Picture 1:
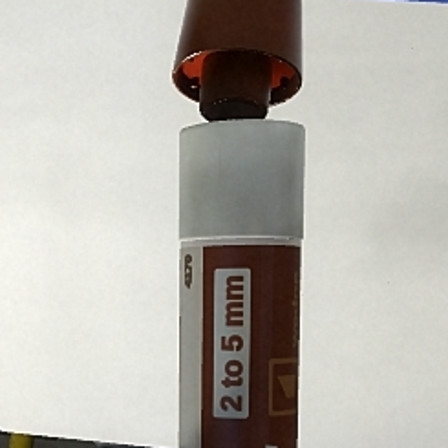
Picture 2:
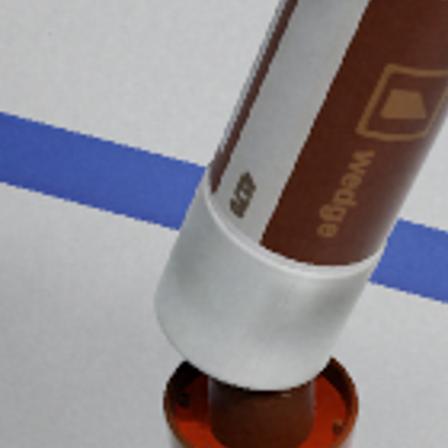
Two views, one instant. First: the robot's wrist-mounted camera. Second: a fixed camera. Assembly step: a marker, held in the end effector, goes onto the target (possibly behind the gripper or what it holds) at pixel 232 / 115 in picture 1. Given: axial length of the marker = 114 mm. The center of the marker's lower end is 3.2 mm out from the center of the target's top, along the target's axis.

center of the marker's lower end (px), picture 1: (241, 129)
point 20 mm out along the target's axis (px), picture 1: (219, 245)
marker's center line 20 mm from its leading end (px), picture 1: (239, 269)
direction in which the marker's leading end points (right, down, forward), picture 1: [0.00, -0.99, -0.10]
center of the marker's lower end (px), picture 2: (243, 322)
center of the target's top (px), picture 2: (262, 362)
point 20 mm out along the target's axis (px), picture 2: (265, 207)
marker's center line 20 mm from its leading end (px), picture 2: (312, 173)
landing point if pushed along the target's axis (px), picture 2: (243, 346)
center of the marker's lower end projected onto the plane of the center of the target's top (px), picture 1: (243, 108)
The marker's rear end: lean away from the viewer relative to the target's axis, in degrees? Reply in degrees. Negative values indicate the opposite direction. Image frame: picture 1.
17
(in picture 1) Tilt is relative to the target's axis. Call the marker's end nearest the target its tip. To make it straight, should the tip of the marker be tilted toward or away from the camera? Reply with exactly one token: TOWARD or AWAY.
AWAY
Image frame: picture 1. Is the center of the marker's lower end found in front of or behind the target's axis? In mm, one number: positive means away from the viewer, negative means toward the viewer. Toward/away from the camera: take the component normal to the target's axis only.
-2.5
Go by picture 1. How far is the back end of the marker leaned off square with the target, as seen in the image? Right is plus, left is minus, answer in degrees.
5°
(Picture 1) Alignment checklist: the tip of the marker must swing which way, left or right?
right
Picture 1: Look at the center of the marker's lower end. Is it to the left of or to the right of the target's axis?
right
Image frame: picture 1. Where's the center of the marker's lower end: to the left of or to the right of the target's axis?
right
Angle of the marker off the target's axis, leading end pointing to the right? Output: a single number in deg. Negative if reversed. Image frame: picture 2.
-17
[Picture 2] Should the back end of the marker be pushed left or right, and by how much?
Left, 17°
